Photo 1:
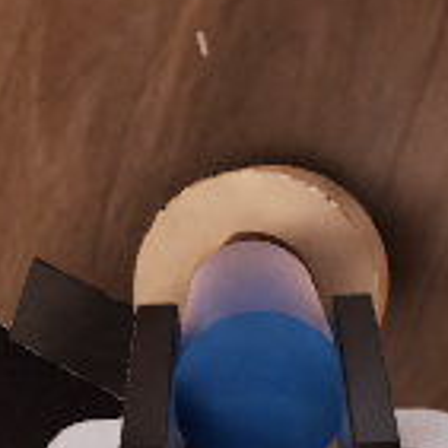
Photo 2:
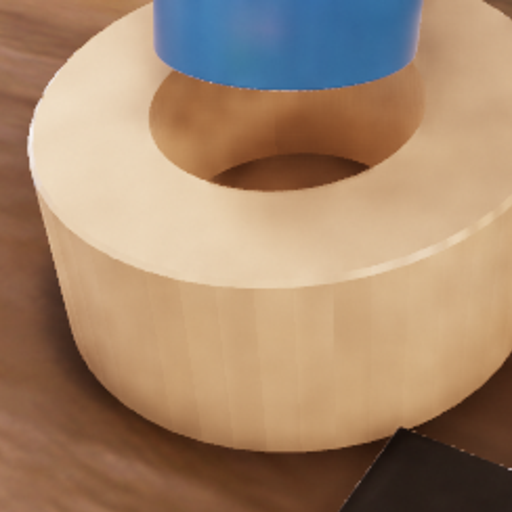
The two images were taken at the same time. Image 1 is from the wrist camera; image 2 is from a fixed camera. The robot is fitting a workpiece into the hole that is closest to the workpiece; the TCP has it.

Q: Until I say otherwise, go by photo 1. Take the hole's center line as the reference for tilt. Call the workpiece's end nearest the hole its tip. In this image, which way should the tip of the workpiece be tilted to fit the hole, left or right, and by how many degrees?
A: Right, 15 degrees
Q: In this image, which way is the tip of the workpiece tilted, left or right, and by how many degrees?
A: Left, 15 degrees
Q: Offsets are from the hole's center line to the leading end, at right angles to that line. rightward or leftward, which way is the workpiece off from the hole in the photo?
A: rightward
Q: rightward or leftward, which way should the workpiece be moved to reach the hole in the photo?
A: leftward
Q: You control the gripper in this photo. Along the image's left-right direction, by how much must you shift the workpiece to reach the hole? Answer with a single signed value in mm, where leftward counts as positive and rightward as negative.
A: +2 mm
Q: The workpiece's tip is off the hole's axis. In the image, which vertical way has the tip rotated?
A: Up
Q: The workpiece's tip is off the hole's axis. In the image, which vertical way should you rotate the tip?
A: Down
